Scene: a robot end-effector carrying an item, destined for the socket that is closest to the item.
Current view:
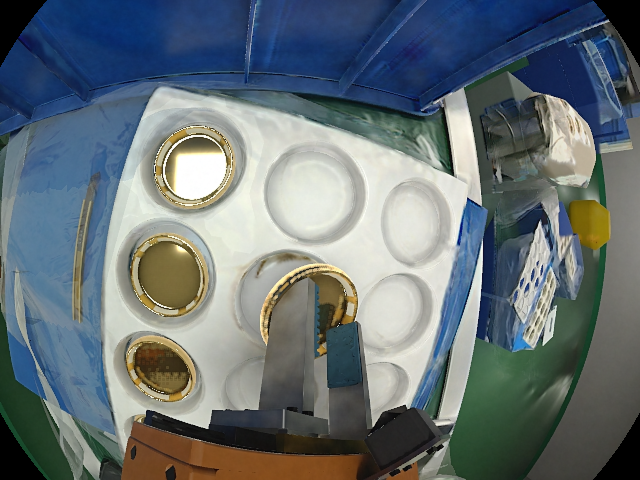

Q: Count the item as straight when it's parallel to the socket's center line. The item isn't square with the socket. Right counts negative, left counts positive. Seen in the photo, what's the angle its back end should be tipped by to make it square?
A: 16°

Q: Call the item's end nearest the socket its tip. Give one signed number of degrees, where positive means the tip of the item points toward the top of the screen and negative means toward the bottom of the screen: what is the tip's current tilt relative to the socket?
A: 11

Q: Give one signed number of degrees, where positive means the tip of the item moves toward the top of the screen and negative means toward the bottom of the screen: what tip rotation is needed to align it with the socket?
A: -11

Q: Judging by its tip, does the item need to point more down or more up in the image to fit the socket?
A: down

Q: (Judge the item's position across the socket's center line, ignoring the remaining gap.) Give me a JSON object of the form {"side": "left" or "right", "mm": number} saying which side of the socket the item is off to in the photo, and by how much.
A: {"side": "right", "mm": 5.6}

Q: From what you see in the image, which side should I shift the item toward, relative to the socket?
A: The left

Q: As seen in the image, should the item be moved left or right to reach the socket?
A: Left

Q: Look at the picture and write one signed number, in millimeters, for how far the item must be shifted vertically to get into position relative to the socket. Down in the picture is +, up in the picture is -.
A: +4.1 mm

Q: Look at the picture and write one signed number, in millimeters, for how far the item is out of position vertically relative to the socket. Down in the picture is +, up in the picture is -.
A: -4.1 mm

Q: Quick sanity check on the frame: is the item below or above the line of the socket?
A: Above
